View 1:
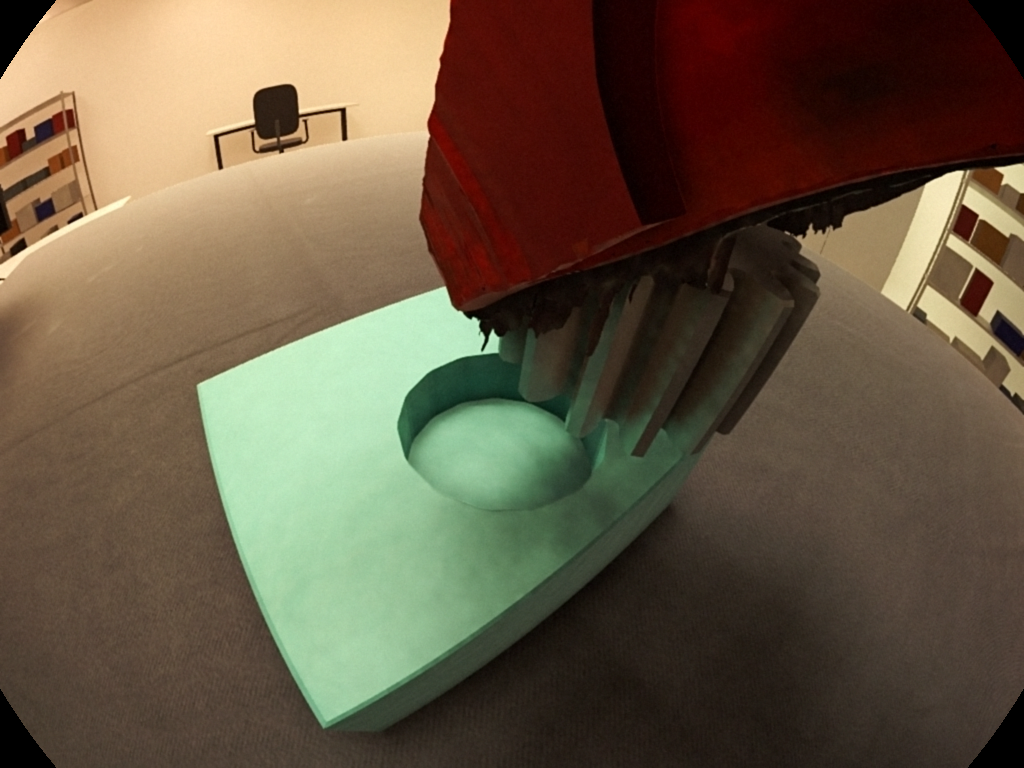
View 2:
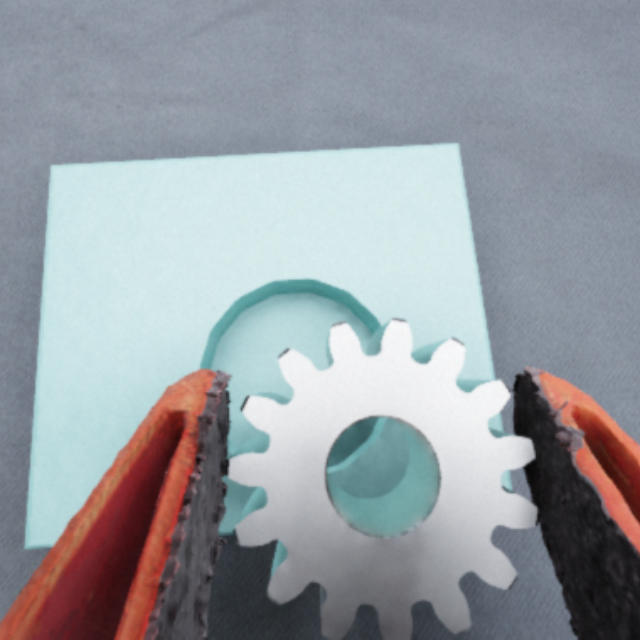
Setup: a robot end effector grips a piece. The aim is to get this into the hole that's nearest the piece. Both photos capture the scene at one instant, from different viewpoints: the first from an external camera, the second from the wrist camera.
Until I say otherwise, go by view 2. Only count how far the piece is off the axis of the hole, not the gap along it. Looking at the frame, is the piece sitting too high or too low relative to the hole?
Too low
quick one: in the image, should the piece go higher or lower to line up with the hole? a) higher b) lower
a
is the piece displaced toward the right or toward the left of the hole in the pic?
toward the right
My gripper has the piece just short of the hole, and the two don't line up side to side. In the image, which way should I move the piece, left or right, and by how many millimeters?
Left, 12.1 mm
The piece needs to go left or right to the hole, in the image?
Left
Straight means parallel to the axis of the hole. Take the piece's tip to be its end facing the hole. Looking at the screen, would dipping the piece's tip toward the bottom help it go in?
Yes
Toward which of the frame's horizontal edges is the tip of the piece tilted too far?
Toward the top edge
